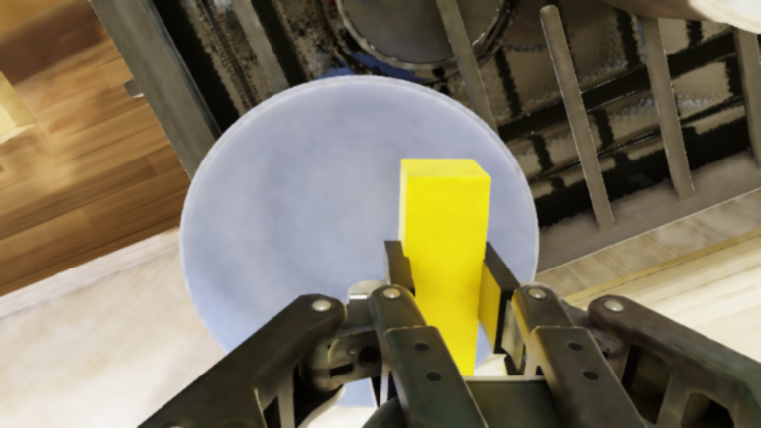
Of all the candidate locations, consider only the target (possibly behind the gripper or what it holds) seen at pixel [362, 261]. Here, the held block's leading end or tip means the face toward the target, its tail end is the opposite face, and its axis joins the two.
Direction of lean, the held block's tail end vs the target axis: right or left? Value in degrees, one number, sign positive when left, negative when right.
1
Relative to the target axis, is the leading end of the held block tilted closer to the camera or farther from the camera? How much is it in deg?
0°
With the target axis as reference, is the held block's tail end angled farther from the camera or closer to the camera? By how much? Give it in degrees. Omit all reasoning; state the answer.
0°
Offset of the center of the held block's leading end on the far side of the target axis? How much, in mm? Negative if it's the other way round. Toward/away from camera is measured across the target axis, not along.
-13
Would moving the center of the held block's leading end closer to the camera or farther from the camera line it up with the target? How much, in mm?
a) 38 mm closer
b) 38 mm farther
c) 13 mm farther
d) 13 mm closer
c
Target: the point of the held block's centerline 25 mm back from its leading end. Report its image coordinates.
[441, 292]
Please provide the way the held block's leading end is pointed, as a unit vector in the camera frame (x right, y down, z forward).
[-0.03, -0.32, 0.95]
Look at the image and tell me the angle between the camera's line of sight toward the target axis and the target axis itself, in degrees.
24°
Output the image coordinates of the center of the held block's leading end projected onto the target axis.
[363, 303]
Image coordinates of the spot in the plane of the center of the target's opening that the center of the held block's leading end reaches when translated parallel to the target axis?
[418, 226]
